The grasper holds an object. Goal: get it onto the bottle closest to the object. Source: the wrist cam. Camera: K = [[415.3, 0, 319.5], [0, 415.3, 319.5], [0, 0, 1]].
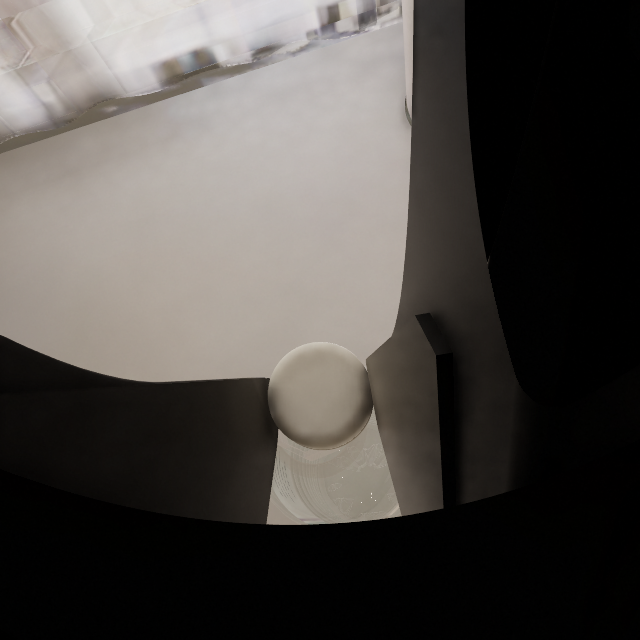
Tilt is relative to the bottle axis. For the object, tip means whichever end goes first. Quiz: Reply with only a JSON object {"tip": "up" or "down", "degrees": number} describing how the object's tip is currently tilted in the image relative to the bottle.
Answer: {"tip": "up", "degrees": 6}
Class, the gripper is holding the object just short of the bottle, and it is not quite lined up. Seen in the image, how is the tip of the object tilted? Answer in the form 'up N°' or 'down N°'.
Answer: up 6°
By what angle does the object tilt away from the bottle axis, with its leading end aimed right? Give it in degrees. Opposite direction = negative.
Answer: -4
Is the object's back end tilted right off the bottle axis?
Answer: yes
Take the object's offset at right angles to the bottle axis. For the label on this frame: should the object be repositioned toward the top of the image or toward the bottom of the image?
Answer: Bottom
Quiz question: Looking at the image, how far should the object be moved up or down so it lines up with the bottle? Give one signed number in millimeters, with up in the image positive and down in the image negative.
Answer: -4.1 mm
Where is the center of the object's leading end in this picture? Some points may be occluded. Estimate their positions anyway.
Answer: (323, 398)
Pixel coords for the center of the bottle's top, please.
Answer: (307, 415)
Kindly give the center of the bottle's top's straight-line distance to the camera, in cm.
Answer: 12.4 cm
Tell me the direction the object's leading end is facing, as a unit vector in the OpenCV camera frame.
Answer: [0.13, 0.32, 0.94]
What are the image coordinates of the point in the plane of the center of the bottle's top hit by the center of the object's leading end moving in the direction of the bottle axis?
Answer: (325, 400)
